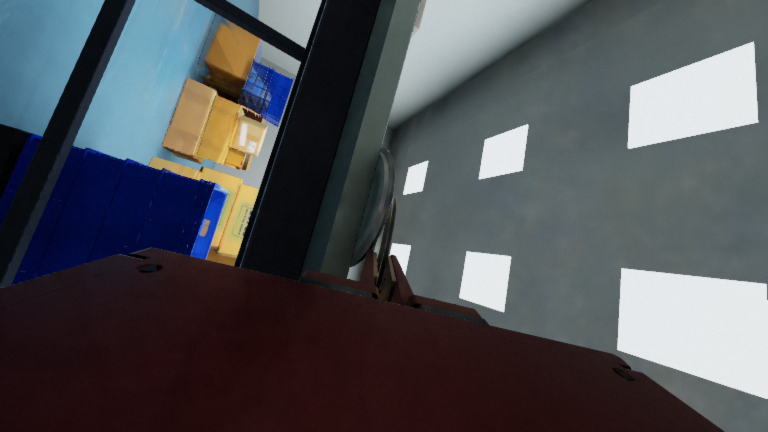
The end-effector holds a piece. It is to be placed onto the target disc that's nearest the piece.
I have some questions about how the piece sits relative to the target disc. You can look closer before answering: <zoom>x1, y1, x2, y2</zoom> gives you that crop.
<zoom>200, 52, 580, 432</zoom>
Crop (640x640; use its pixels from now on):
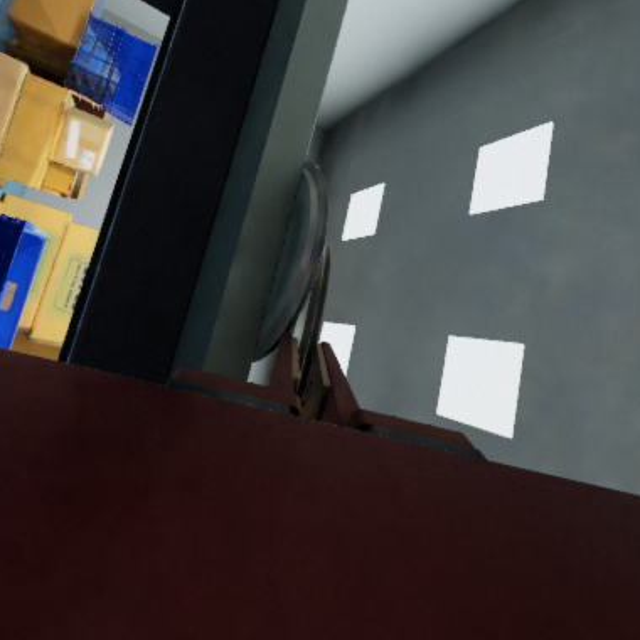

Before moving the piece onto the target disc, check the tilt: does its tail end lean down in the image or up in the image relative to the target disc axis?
up

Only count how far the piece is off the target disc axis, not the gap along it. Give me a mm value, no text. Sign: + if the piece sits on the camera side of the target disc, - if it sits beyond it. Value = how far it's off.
4

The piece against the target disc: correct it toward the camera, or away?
away

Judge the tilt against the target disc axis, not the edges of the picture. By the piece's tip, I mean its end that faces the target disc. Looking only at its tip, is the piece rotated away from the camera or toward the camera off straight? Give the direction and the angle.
Away from the camera, 23°

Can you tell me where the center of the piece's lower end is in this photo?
[291, 337]

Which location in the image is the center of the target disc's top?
[270, 259]

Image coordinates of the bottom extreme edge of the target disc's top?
[241, 360]

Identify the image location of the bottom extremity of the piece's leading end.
[268, 428]

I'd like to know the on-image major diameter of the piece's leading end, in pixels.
189

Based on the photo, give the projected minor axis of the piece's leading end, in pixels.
16

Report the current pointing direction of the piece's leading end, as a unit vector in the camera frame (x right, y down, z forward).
[-0.96, -0.25, -0.09]

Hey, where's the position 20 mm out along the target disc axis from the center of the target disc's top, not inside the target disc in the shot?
[307, 272]

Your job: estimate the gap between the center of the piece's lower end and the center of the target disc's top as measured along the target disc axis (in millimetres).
20

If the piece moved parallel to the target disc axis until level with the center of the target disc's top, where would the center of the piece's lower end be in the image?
[253, 328]

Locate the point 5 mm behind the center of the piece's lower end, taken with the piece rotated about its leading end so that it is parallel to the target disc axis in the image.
[300, 339]

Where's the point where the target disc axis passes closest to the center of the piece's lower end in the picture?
[306, 272]
